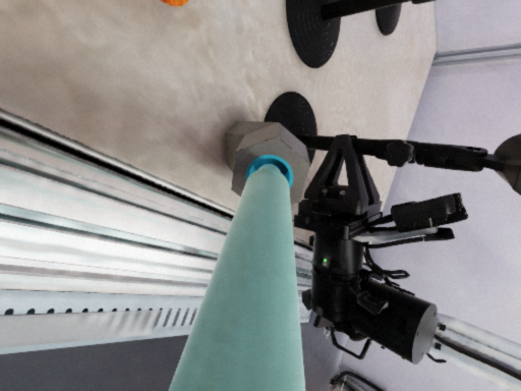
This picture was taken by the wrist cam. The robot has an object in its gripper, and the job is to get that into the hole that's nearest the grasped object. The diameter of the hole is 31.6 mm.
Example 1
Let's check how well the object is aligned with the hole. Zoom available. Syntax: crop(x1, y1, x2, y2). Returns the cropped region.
crop(190, 100, 360, 270)
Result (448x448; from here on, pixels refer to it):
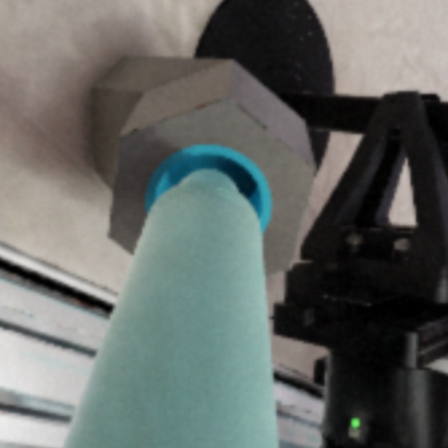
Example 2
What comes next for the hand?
Move the object 3.8 mm away from the viewer. Then guide it straight in.
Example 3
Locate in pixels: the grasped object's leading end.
(208, 195)
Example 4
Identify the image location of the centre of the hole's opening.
(208, 205)
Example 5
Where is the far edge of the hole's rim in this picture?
(200, 252)
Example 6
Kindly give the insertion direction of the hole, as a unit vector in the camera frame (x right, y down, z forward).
[0.09, -0.45, 0.89]
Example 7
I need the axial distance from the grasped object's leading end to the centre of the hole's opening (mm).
1.8
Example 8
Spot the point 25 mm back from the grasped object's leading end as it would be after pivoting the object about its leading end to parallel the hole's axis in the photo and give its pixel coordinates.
(202, 232)
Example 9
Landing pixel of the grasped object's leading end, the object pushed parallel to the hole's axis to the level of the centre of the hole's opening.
(208, 193)
